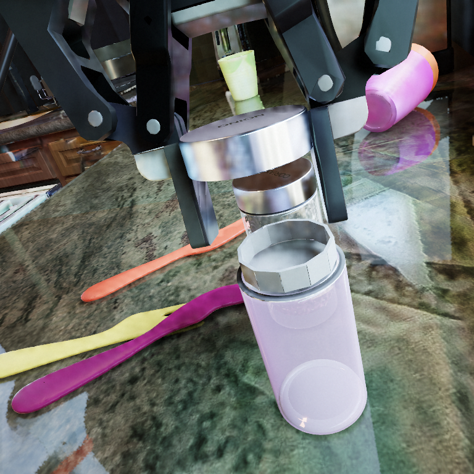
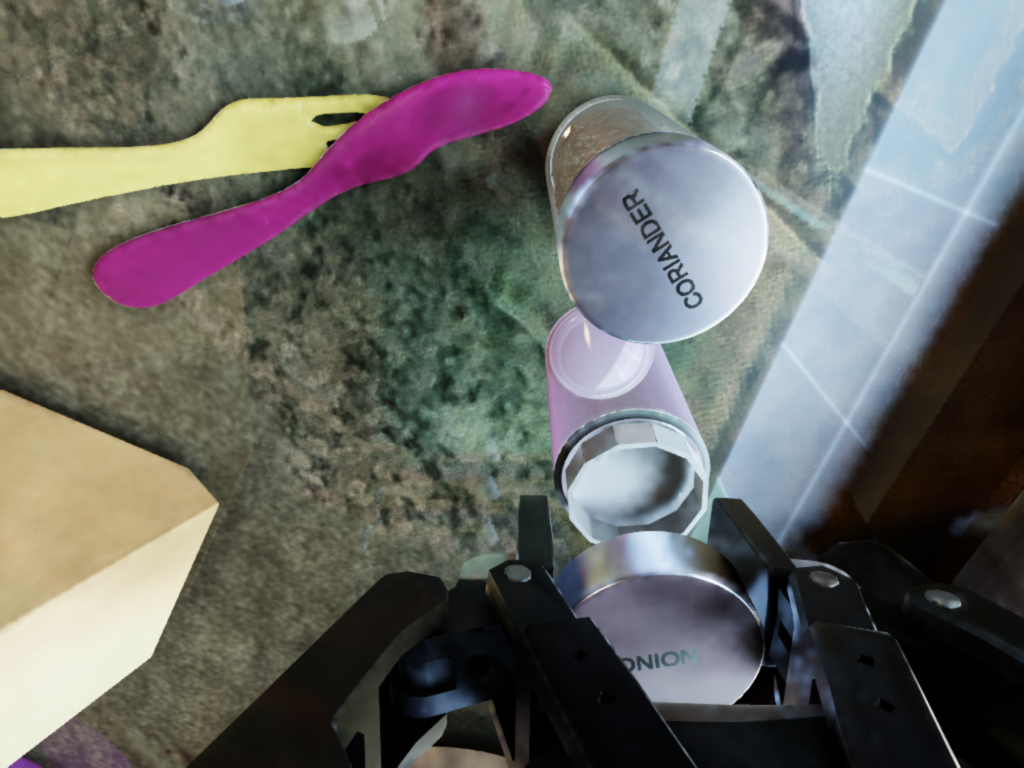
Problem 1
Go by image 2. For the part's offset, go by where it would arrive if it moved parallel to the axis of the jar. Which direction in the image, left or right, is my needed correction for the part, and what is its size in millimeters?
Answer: Right, 4.4 mm
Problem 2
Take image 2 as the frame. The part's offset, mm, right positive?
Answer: -4.4 mm
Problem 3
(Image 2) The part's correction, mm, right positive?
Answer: 4.4 mm
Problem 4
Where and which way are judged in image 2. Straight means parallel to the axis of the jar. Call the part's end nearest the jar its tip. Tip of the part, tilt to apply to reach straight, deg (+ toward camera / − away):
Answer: 5°
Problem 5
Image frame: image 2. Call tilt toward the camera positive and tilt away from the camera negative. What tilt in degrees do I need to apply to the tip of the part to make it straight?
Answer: +5°
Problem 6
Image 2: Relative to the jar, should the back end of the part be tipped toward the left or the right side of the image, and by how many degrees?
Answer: Toward the left side, 2 degrees
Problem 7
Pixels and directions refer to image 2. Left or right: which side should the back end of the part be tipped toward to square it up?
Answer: Left
